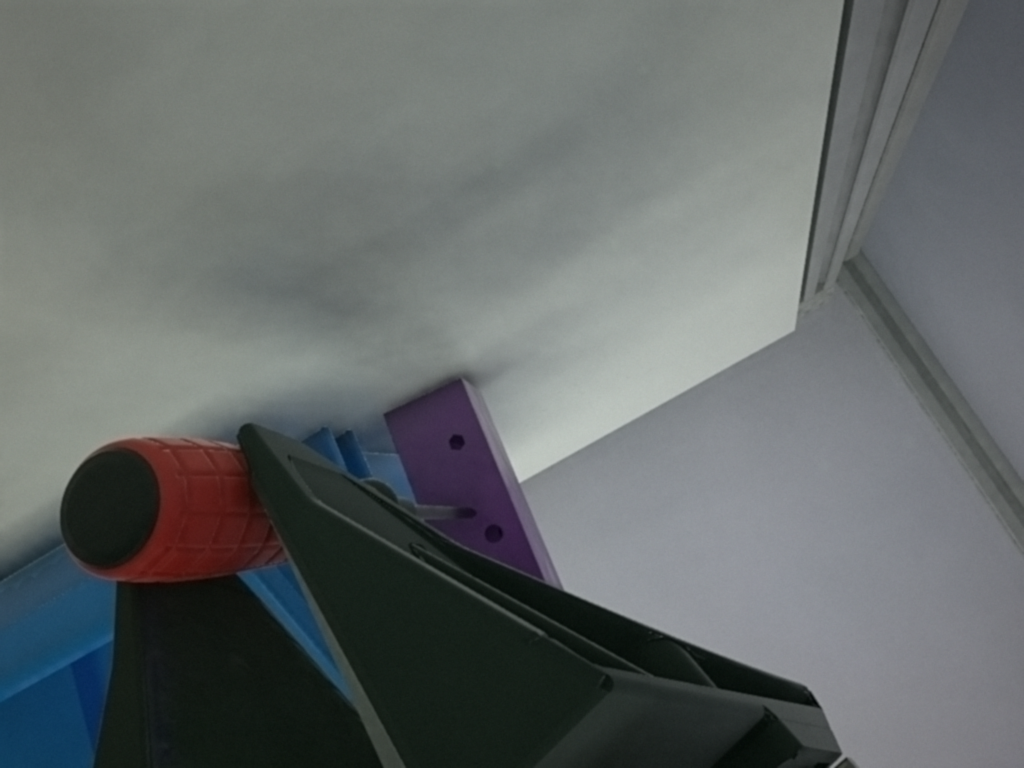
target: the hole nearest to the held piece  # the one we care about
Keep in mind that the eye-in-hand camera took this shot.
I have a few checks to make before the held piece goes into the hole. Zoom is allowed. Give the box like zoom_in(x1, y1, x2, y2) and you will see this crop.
zoom_in(430, 460, 540, 570)
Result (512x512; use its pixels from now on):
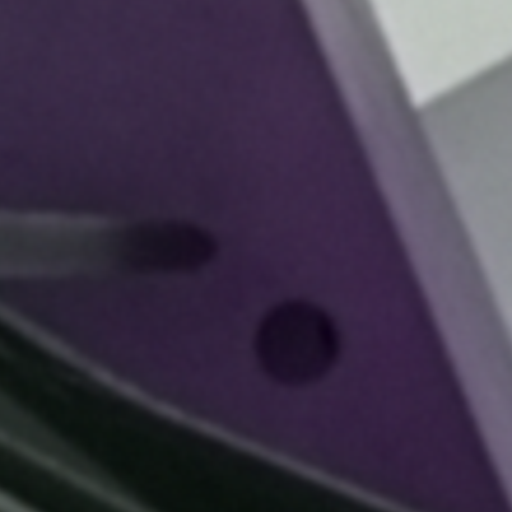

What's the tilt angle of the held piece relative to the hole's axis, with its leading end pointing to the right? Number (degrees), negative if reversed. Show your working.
Leading end at (209, 247)
30 mm back along its center line: (77, 245)
If it were straight, that would be at (112, 254)
The difference has a component of 35.2 px to the left
At about 13.52 px/mm, that's 35.2 / 13.52 = 2.6 mm
Its back end leans asin(2.6 / 30) = 5° that way, so its leading end points to the right
Answer: 5

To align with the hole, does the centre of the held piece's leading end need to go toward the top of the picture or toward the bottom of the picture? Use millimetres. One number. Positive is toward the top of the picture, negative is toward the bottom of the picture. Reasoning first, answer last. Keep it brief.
Leading end at (209, 247), hole at (296, 343)
Gap along the axis ≈ 2.3 mm
Pushed straight in, it lands at (215, 247)
Its miss has a component of 95.2 px toward the top of the picture
Scale that way ≈ 12.56 px/mm
Offset = 95.2 / 12.56 = 7.6 mm
Answer: -7.6
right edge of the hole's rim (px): (338, 343)
